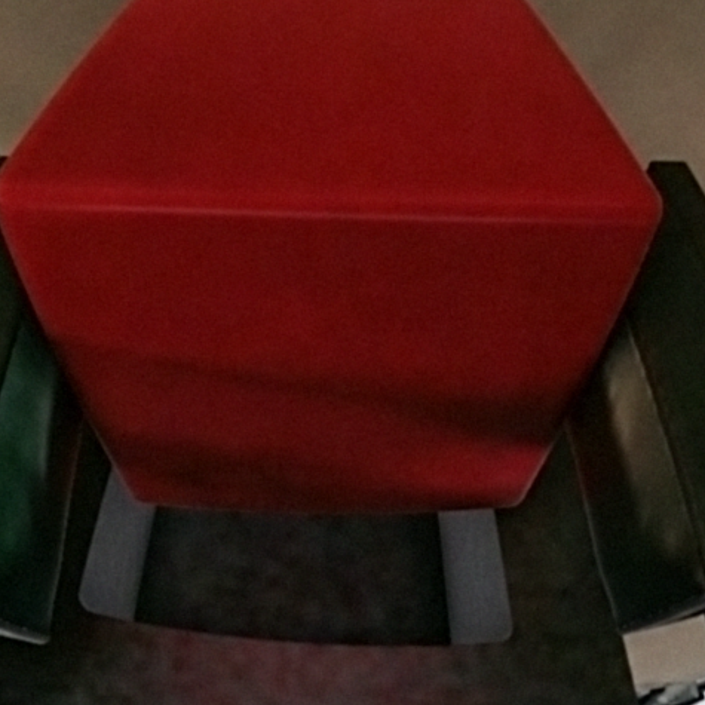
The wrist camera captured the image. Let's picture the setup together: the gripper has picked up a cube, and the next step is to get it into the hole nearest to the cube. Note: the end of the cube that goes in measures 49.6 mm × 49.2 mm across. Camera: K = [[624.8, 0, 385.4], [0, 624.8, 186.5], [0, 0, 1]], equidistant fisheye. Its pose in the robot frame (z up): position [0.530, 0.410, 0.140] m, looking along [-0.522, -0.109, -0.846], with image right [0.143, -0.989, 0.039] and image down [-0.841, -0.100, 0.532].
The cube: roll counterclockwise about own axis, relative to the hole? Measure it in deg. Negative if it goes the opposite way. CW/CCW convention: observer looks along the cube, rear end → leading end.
1.8

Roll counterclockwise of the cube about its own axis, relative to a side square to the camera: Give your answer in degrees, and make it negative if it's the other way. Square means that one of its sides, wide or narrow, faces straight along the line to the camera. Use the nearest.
-0.7

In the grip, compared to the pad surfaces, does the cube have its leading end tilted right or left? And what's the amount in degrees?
Right, 0.4 degrees

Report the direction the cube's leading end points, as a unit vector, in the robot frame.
[-0.99, -0.08, -0.08]

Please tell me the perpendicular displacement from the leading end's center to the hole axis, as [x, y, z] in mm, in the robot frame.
[0.0, 2.3, 14.3]

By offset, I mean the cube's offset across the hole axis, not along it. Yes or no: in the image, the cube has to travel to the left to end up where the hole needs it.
Yes

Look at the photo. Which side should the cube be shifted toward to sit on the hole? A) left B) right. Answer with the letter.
A

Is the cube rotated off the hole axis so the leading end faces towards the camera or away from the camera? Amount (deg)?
Away, 4.8 degrees

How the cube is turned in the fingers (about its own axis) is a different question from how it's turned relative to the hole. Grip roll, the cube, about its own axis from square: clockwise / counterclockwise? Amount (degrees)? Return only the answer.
Clockwise, 0.9 degrees

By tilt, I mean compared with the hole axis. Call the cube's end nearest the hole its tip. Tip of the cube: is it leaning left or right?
Right.

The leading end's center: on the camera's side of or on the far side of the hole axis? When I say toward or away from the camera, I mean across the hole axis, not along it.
Far side

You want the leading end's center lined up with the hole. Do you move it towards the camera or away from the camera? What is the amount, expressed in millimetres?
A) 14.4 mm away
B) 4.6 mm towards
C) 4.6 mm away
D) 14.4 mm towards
D

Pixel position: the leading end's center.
[326, 363]

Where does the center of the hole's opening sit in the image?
[303, 462]

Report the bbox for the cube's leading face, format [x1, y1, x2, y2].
[131, 246, 522, 509]

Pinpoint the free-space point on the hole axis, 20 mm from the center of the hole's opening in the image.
[312, 368]

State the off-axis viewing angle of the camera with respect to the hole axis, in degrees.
32.5 degrees

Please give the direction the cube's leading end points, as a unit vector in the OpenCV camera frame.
[-0.07, 0.80, 0.60]

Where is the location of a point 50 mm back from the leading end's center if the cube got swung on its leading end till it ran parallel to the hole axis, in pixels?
[370, 25]

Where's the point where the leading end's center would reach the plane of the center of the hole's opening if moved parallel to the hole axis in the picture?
[323, 384]
